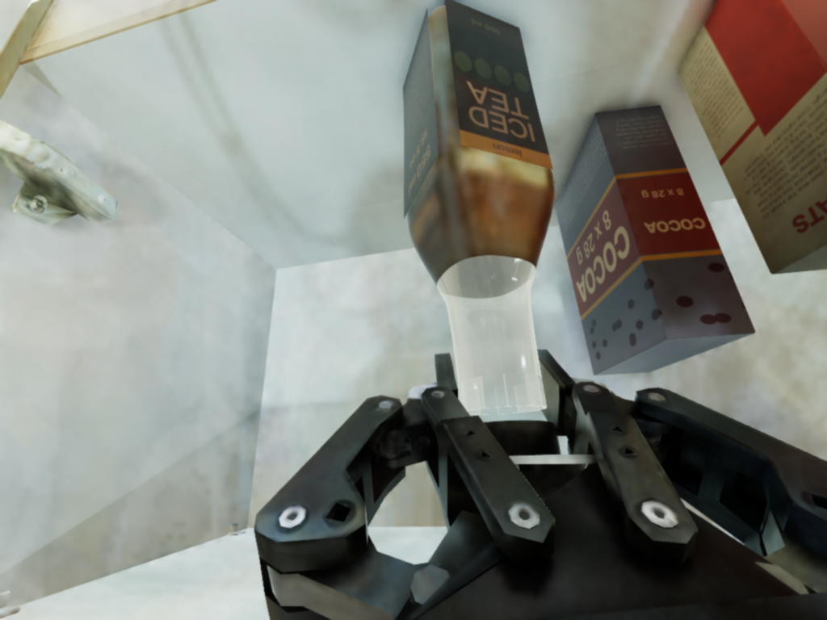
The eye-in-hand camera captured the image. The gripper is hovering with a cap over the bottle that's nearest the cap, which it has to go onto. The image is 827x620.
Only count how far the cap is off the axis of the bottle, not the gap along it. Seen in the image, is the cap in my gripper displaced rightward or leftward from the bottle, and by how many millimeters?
Leftward, 1 mm
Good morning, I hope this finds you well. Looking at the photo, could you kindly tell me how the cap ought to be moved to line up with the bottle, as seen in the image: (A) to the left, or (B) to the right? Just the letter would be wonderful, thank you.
B
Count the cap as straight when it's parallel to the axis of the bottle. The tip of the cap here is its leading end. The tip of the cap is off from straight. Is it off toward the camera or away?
away
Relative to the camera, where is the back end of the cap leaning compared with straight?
Toward the camera
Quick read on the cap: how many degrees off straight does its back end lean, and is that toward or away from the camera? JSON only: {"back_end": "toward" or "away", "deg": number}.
{"back_end": "toward", "deg": 4}
